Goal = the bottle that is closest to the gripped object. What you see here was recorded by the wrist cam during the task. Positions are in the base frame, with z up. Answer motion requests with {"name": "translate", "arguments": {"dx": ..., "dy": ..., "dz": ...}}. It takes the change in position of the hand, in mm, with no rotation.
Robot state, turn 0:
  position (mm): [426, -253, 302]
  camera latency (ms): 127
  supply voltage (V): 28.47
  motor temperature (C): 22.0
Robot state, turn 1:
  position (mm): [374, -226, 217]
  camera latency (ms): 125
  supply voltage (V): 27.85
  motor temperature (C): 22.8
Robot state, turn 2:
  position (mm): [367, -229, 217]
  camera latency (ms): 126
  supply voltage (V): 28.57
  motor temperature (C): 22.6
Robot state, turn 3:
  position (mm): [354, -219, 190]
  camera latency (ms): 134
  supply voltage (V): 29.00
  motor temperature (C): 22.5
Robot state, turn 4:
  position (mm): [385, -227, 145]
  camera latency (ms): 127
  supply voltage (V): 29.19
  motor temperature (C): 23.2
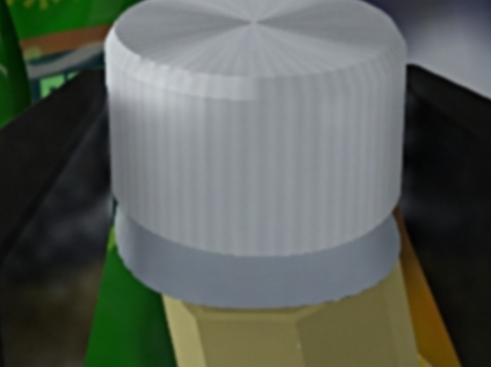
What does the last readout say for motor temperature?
23.2 C
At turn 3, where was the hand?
[354, -219, 190]
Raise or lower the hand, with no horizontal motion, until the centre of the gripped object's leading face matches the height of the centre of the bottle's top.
{"name": "translate", "arguments": {"dx": 0, "dy": 0, "dz": -6}}
